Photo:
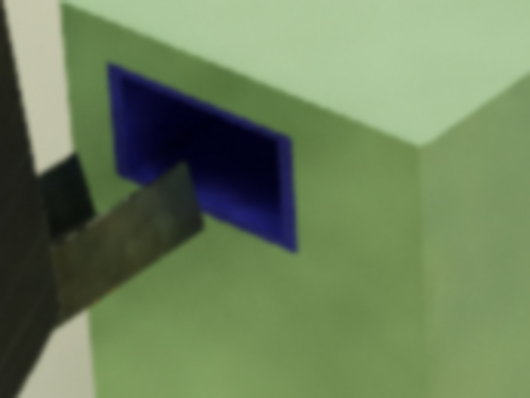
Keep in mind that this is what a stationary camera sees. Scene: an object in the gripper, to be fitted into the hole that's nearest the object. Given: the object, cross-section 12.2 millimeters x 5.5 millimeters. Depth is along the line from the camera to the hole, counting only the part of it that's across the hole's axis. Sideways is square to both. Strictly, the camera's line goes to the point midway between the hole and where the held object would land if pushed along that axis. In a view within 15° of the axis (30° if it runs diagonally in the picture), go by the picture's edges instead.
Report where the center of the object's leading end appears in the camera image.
(138, 189)
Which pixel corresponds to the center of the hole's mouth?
(201, 156)
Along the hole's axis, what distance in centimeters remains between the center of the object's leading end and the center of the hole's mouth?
0.33 cm
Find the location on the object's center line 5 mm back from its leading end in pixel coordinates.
(93, 219)
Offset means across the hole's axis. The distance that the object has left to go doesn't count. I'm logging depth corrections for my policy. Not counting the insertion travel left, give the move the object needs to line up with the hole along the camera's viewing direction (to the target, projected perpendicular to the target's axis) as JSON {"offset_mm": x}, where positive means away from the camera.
{"offset_mm": -4.3}
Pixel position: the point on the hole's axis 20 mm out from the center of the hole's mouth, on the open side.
(16, 280)
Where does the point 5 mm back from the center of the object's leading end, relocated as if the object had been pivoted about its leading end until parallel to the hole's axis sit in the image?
(93, 220)
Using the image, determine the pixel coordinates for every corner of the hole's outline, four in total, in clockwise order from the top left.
(120, 75), (277, 140), (283, 240), (128, 172)
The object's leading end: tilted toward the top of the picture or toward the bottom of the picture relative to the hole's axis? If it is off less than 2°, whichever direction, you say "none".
none
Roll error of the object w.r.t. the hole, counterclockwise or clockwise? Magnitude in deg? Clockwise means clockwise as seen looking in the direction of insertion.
17° counterclockwise
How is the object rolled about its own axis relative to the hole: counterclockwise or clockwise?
Counterclockwise
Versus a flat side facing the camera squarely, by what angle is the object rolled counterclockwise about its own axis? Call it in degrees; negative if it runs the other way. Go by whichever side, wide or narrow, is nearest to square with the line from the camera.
-26
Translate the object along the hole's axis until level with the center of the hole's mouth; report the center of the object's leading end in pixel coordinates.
(168, 170)
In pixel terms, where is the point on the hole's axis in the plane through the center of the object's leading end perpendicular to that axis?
(171, 176)
